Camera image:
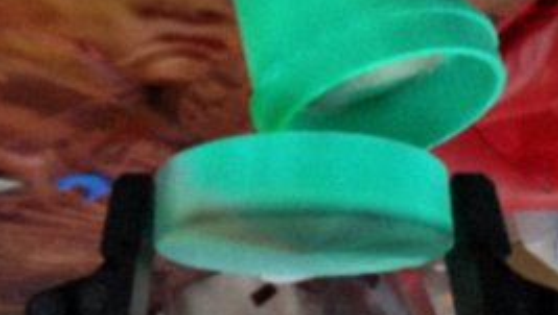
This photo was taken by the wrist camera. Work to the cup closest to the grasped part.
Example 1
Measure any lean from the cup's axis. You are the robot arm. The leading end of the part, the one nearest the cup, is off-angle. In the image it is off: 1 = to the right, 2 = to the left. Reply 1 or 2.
1
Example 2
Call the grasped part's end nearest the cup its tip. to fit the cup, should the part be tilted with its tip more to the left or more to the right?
left
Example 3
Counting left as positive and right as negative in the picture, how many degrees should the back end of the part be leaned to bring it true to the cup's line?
-14°
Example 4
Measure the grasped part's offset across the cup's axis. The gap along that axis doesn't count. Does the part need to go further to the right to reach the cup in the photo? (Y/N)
Y
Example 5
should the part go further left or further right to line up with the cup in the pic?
further right
